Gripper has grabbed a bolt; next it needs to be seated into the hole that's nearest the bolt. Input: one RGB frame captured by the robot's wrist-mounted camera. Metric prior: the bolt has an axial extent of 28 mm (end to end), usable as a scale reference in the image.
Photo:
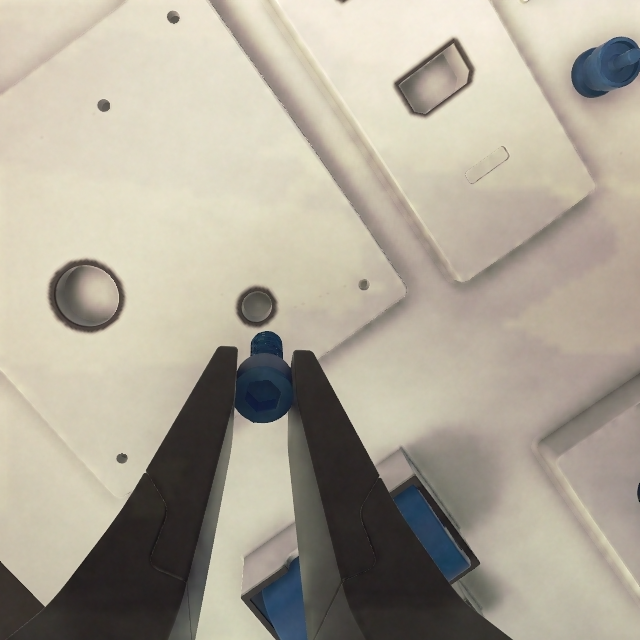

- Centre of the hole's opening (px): (256, 307)
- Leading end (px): (266, 345)
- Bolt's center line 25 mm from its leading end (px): (264, 389)
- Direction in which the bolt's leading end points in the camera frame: [-0.07, -0.32, 0.94]
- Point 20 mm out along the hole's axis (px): (255, 319)
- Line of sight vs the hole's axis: 9°
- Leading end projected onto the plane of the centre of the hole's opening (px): (267, 321)
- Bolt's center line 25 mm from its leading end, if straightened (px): (266, 373)
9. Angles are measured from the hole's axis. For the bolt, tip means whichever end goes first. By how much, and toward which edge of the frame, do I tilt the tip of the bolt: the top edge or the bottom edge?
8° toward the bottom edge
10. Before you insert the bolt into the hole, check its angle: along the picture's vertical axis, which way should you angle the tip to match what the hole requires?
Down
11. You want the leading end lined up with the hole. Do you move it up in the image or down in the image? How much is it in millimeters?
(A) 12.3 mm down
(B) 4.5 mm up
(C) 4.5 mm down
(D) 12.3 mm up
B
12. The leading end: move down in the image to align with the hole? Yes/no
No
